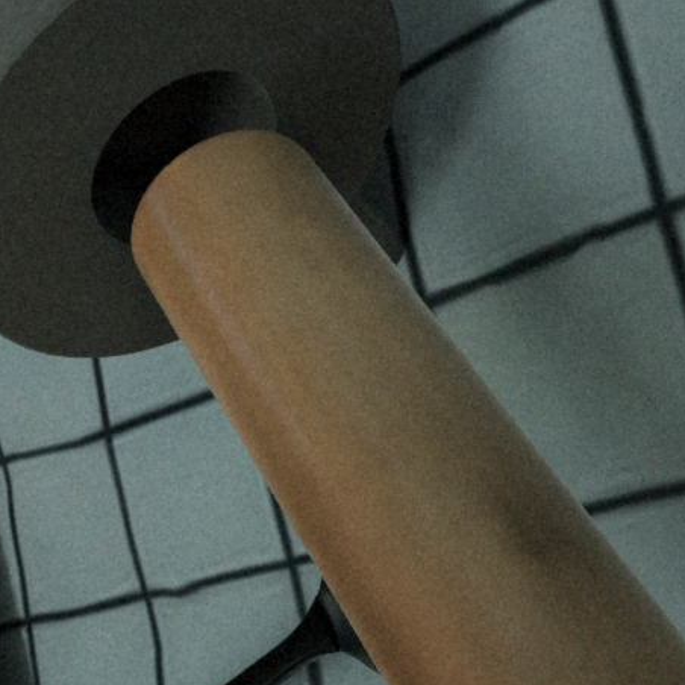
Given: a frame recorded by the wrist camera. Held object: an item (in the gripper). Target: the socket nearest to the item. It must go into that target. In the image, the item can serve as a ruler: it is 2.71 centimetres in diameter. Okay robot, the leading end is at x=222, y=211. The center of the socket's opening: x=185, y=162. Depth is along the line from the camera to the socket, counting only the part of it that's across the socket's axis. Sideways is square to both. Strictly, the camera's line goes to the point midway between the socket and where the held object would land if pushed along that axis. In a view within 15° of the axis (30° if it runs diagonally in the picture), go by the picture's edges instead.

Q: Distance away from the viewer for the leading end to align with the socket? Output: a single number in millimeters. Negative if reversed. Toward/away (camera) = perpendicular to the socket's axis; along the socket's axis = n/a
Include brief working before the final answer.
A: Leading end at x=222, y=211, socket at x=185, y=162
Gap along the axis ≈ 14.8 mm
Pushed straight in, it lands at x=169, y=149
Its miss has a component of 20.8 px toward the viewer
Scale that way ≈ 4.81 px/mm
Offset = 20.8 / 4.81 = 4.3 mm
So: 4.3
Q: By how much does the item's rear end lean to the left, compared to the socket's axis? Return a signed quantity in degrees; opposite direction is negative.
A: 4
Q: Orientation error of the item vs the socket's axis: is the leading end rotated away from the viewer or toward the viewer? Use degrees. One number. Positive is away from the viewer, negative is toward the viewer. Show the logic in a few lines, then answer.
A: If it were straight, the item would be seen about 50° from end-on
It's seen about 44° from end-on
Its rear end leans 50 - 44 = 6° toward the viewer, so its leading end points away from the viewer
So: 6
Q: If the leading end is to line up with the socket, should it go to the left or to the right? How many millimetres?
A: right, 0.6 mm
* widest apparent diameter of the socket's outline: 213 px
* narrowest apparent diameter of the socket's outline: 141 px
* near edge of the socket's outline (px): x=137, y=105
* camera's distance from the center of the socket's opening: 22.8 cm
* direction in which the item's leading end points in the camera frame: [-0.36, -0.65, 0.67]
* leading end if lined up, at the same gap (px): x=238, y=224
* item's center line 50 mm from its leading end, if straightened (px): x=441, y=467
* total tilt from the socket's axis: 8 degrees
